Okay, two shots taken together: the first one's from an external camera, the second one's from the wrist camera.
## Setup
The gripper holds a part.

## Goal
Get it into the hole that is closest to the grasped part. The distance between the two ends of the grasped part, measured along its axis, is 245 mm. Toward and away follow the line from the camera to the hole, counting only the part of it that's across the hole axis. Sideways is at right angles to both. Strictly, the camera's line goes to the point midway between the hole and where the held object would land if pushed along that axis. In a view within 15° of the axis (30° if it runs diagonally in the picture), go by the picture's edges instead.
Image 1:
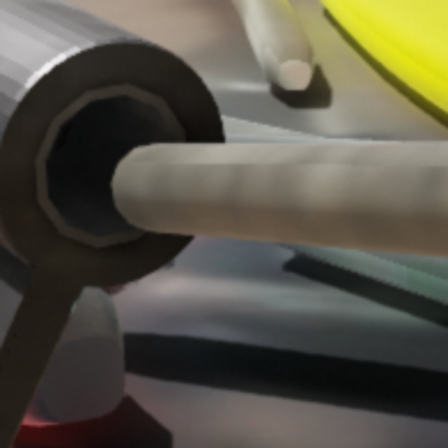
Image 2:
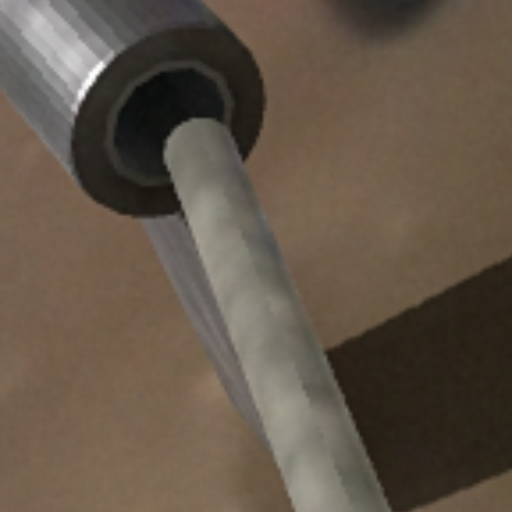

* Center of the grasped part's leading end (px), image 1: (152, 187)
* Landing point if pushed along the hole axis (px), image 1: (116, 166)
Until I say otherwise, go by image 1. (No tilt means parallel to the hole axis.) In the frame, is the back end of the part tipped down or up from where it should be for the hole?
up
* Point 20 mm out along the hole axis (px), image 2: (291, 258)
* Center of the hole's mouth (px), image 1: (111, 166)
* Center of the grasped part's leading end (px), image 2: (199, 150)
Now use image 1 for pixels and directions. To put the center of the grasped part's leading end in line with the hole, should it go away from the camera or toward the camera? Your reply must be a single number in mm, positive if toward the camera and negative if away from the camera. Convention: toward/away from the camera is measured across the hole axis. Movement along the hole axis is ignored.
0.3
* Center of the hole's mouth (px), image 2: (169, 123)
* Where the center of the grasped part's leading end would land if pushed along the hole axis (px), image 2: (172, 120)
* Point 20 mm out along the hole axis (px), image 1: (281, 266)
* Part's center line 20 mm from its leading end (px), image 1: (294, 193)
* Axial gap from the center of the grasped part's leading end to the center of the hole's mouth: 4.7 mm
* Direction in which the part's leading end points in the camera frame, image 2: [-0.16, -0.36, 0.92]
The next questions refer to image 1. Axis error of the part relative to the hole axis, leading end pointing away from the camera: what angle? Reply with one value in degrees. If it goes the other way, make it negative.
14
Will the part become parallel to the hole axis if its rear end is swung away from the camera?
Yes
